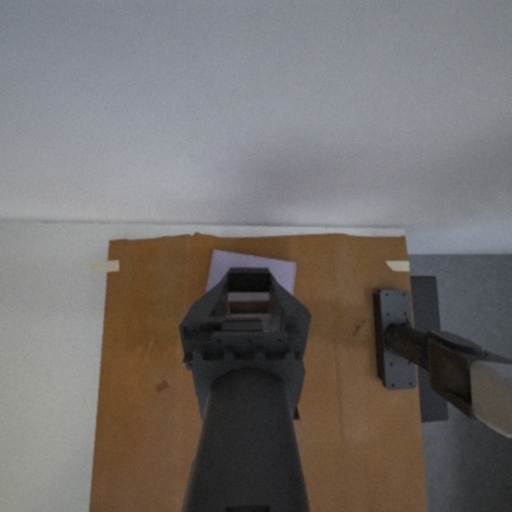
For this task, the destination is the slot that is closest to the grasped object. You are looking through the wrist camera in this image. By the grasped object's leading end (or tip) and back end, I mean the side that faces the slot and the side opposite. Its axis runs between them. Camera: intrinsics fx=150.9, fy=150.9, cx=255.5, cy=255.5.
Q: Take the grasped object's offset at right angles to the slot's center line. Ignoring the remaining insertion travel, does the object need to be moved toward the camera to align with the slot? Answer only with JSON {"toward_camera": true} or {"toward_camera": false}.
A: {"toward_camera": true}
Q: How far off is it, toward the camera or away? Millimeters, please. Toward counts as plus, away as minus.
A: -6 mm
